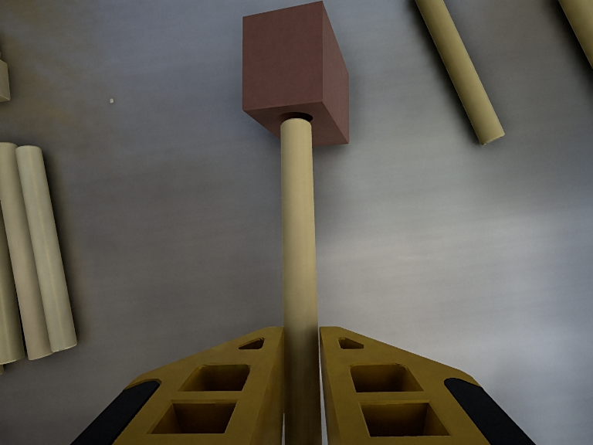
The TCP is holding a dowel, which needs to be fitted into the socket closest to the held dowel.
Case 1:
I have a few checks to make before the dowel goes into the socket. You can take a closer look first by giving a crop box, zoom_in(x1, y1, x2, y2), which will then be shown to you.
zoom_in(170, 30, 390, 250)
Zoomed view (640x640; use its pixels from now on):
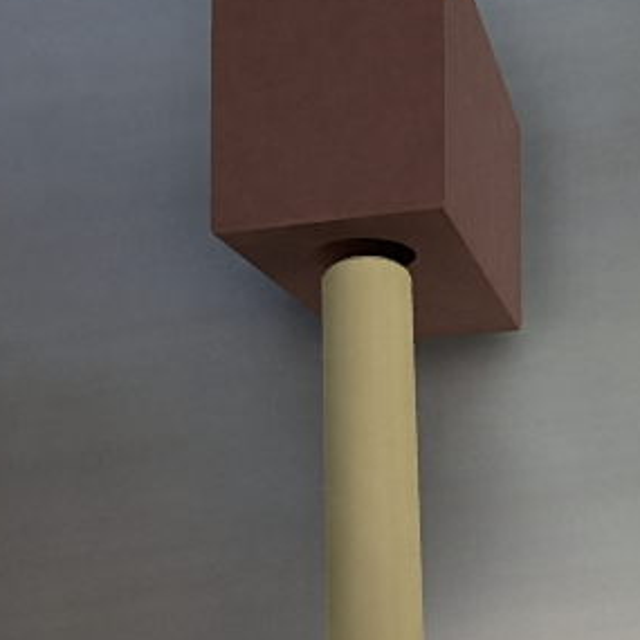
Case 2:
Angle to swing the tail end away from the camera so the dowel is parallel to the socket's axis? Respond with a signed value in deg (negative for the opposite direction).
10
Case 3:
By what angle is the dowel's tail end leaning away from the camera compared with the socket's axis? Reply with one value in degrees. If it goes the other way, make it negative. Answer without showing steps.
-10
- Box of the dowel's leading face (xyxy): [322, 253, 410, 297]
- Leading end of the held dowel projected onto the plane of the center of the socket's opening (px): (366, 227)
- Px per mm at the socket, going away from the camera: 3.0
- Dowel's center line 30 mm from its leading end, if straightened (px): (366, 568)
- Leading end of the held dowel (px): (366, 276)
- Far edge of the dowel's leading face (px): (366, 297)
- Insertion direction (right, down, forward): [0.00, -1.00, 0.05]
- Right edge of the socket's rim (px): (416, 256)
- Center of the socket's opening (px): (363, 256)
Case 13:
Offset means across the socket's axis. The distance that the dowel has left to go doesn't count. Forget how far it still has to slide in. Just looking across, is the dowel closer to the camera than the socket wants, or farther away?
closer
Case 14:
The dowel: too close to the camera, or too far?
Too close
